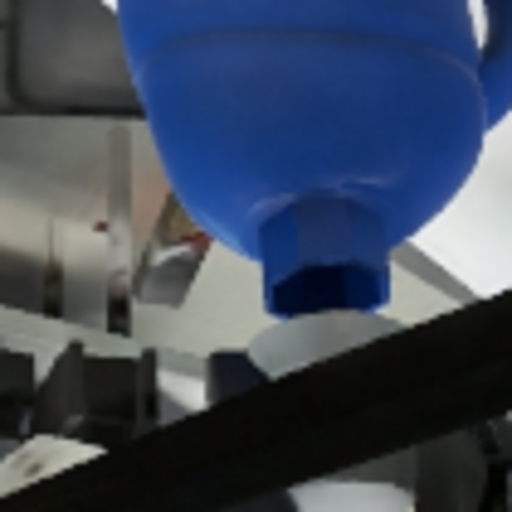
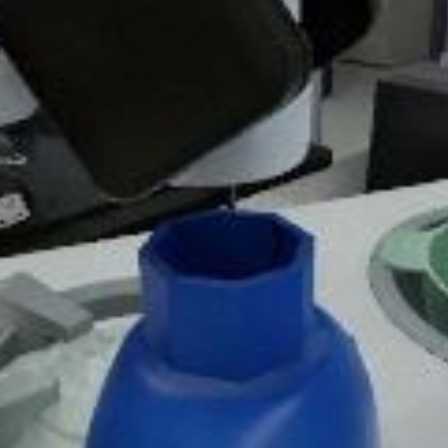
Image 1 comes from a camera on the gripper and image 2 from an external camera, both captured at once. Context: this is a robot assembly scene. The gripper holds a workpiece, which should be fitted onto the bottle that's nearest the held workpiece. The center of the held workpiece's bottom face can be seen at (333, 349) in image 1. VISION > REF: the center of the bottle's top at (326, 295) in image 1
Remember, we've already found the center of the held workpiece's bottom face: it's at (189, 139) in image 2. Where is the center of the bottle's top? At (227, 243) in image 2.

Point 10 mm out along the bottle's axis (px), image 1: (332, 351)
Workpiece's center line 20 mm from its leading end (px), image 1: (344, 481)
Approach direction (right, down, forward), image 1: [0.00, -0.86, 0.51]
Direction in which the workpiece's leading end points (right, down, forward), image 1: [0.00, -0.91, 0.41]
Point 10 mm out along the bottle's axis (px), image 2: (224, 160)
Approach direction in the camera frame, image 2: [0.04, 0.94, 0.35]
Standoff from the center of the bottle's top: 12.1 mm
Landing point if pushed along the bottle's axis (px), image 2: (194, 240)
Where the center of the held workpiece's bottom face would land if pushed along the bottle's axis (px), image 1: (326, 280)
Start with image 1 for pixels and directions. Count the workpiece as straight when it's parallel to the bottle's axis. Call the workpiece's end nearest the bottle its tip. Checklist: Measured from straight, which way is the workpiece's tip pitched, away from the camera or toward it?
The tip is pitched 6° toward the camera.
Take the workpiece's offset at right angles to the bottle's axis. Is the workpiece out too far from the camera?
No
